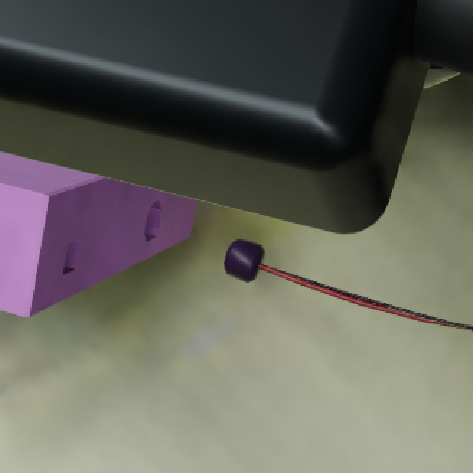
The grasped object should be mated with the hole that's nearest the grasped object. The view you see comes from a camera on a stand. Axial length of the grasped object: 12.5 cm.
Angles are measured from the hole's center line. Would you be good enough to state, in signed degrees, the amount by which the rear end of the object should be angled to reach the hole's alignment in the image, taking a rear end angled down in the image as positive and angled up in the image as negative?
-4°
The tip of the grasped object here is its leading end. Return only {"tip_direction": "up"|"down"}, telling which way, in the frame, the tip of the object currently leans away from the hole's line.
{"tip_direction": "up"}
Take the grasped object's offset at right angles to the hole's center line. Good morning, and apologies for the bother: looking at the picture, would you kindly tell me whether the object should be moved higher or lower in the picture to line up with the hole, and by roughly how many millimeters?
Higher, by 2 mm
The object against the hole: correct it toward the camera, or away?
away
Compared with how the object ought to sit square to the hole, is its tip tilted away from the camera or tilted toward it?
Toward it
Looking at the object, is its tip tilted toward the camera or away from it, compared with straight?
toward
